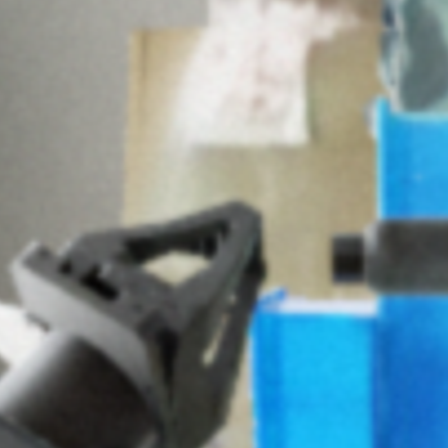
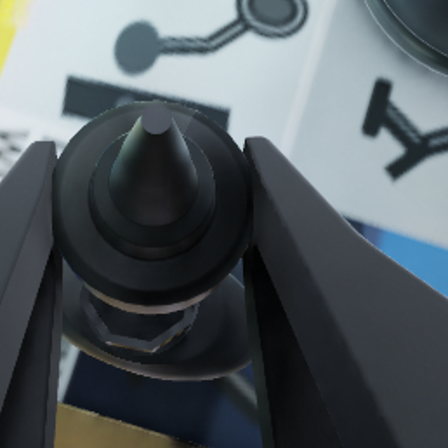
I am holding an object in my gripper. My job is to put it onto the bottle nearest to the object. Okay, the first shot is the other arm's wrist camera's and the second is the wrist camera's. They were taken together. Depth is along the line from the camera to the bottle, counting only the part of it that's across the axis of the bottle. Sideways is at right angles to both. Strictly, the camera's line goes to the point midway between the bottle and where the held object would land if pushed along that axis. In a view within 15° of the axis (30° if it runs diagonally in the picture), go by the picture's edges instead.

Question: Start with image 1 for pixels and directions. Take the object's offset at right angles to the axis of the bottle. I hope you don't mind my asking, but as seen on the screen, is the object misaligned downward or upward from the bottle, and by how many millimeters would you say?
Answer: Upward, 6.3 mm
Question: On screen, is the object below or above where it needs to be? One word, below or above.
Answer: above
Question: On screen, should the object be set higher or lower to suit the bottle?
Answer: lower
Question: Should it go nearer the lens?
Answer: Yes
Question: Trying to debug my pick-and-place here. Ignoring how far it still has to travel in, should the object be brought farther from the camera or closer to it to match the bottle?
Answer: Closer
